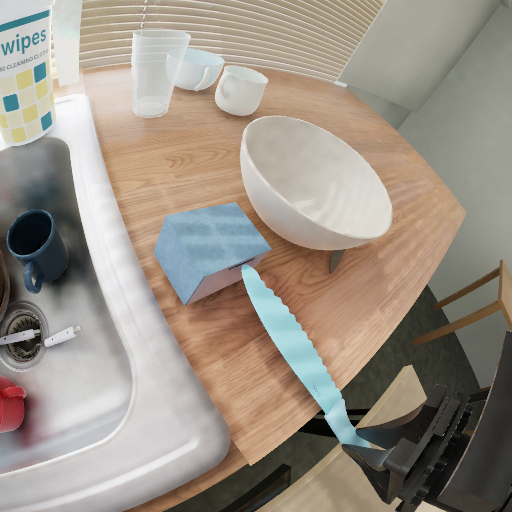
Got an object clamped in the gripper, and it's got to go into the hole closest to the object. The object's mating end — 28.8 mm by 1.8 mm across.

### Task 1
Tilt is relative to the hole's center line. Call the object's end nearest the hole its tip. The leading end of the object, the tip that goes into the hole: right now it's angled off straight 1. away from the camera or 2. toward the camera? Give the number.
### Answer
2
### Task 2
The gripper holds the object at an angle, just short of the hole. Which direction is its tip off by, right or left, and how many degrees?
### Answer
Right, 5.0 degrees
